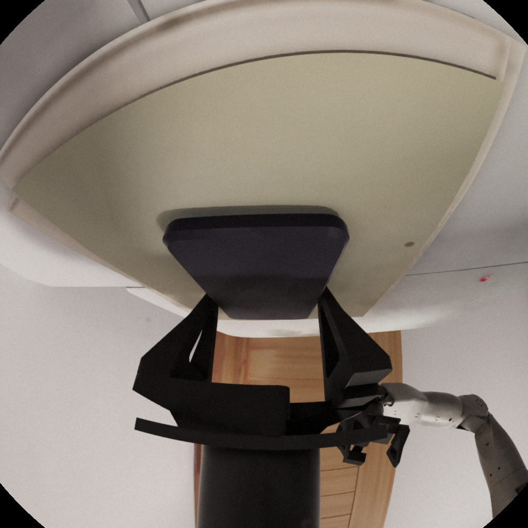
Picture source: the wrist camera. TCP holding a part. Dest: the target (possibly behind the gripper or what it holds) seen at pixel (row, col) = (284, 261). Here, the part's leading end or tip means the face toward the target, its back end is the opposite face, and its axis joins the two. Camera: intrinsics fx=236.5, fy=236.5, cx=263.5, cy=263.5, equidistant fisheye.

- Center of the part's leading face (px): x=263, y=282
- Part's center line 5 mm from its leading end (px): x=263, y=290
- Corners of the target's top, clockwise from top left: x=9, y=191, x=508, y=85, x=363, y=316, x=213, y=319
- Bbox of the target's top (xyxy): [9, 85, 508, 319]
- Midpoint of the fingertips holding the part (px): x=266, y=290
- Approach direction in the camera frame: [0.03, -0.91, 0.41]
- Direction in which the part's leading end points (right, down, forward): [0.02, -0.91, 0.42]
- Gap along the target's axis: 3.3 mm
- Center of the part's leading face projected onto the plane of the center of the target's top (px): x=264, y=277
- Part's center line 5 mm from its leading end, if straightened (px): x=263, y=290

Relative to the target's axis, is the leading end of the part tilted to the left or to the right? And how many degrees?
Left, 1°

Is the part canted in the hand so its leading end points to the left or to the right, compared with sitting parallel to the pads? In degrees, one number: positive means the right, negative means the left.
0

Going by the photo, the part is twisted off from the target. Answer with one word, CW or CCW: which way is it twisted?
CW

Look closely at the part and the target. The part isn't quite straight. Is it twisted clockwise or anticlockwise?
clockwise

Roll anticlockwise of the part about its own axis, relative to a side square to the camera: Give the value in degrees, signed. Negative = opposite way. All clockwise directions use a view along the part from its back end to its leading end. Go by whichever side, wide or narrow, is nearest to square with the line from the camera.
4

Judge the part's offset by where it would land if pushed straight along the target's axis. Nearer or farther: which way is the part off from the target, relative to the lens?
Nearer

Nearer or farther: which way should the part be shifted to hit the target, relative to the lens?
Farther

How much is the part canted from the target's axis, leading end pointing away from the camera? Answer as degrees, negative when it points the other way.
1

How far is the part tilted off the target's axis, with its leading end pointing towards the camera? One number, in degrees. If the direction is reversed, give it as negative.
-1
